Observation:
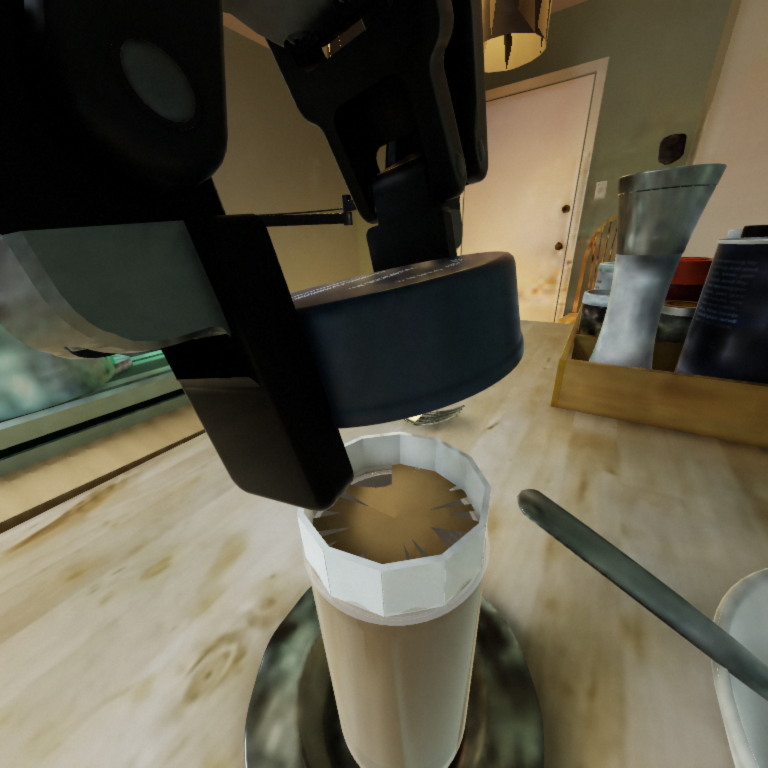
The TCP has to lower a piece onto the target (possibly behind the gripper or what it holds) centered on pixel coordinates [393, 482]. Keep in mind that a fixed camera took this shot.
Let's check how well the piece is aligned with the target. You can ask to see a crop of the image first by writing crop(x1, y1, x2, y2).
crop(170, 170, 600, 600)
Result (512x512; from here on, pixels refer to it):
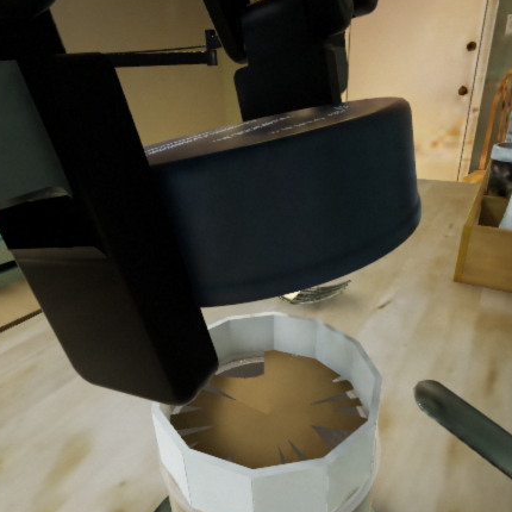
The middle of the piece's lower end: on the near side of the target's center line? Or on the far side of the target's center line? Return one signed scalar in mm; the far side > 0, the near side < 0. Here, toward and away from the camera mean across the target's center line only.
0
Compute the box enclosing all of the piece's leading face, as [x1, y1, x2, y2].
[103, 184, 421, 309]
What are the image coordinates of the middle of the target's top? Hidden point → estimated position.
(265, 372)
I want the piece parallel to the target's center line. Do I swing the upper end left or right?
right
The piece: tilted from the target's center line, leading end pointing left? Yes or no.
no
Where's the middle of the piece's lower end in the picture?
(256, 228)
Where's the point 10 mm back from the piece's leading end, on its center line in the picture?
(244, 170)
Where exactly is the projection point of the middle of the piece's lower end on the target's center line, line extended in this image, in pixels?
(259, 228)
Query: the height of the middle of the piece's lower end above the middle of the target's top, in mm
31
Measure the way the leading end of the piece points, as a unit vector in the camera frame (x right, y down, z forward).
[0.21, 0.91, 0.37]
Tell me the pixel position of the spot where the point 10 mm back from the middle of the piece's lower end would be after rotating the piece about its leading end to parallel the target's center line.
(254, 169)
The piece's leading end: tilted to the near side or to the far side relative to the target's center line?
near side
